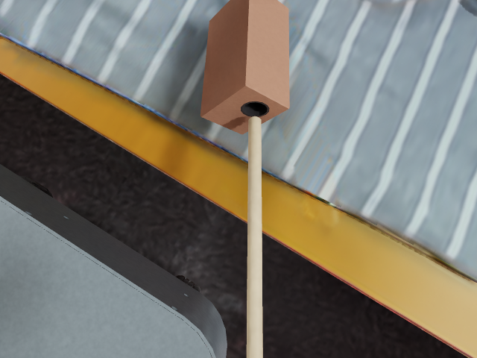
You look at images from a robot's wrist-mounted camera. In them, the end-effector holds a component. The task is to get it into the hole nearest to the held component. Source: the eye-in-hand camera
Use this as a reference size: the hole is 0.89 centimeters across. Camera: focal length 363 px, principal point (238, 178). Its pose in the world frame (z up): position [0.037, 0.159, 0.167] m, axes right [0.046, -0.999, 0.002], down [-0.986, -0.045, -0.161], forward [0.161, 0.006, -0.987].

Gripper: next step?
Move the component 1.6 mm to the near side. Then slide it straight in.

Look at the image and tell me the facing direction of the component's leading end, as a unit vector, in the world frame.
[0.97, 0.03, -0.22]

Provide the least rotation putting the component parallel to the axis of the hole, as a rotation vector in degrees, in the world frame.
[0, -1, -1]

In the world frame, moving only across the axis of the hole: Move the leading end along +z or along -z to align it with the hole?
+z

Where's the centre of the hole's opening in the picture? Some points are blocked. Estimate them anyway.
(254, 109)

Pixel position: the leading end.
(254, 118)

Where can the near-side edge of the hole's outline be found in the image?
(255, 102)

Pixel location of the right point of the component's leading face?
(261, 118)

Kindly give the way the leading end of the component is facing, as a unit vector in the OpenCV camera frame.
[0.02, -0.93, 0.38]

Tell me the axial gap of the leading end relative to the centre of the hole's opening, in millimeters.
2.6

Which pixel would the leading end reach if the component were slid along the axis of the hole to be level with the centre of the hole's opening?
(255, 111)

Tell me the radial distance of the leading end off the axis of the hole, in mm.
1.6
